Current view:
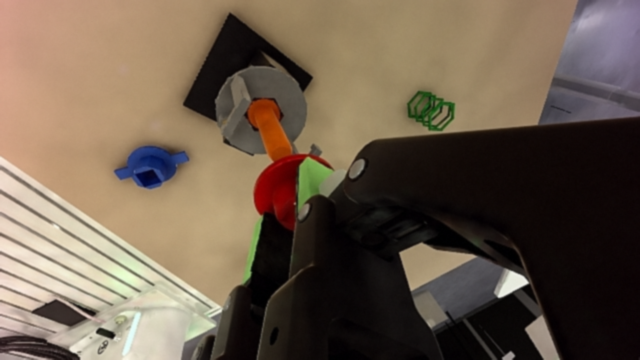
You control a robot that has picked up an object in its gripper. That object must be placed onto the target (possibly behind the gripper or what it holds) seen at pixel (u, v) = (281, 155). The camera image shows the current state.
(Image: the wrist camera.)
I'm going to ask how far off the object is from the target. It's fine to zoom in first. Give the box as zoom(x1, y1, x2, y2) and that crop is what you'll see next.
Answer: zoom(250, 120, 380, 250)
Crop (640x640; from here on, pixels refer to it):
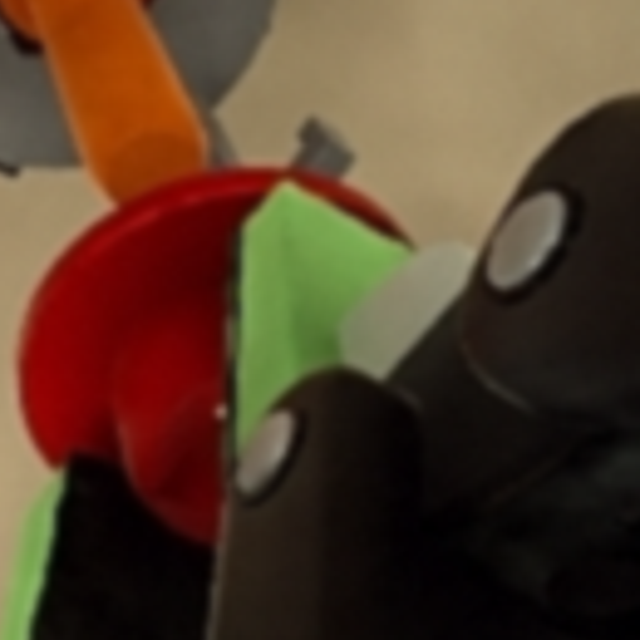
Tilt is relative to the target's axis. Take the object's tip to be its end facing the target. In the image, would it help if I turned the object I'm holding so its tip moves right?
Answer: No
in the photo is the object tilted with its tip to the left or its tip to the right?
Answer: right
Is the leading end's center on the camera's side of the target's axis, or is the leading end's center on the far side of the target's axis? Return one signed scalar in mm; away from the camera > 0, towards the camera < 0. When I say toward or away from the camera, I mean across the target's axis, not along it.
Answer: +5
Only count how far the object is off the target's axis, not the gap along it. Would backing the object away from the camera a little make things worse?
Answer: Yes
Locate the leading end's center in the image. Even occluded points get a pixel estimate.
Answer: (230, 346)
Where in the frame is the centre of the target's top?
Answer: (154, 172)
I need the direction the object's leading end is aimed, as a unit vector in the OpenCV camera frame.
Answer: [-0.29, -0.58, 0.76]
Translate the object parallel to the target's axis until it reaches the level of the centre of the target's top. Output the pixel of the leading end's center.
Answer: (169, 204)
